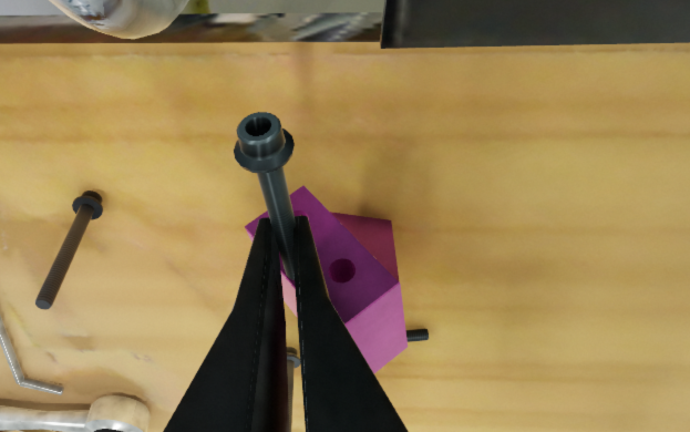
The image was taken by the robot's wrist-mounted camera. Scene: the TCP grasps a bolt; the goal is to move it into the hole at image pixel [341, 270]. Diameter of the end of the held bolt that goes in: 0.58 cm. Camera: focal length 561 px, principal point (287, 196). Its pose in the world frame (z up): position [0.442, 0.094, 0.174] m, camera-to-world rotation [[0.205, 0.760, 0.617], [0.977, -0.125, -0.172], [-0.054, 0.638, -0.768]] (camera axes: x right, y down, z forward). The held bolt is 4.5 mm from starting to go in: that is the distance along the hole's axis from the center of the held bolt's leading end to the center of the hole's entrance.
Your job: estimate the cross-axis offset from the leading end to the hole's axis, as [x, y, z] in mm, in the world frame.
[-0.4, 11.8, -1.5]
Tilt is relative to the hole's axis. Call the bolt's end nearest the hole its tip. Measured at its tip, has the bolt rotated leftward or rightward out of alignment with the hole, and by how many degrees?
Leftward, 4.4°
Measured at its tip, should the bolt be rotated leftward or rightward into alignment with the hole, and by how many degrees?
Rightward, 4.4°
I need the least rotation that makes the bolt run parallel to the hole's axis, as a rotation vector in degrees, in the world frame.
[1, 1, 4]
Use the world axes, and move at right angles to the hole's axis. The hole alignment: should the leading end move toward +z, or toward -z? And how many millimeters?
-z, 1.5 mm
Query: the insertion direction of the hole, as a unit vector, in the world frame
[0.97, 0.00, -0.25]
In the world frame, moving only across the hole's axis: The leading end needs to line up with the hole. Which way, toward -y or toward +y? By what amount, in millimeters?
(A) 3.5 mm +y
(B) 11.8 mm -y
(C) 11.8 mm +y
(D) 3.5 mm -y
C
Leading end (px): (296, 272)
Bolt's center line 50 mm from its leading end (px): (264, 147)
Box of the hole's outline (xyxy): [328, 258, 355, 283]
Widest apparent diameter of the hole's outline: 28 px
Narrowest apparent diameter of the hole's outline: 24 px
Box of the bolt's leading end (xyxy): [285, 262, 307, 281]
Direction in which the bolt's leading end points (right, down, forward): [0.14, 0.61, 0.78]
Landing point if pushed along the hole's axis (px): (299, 279)
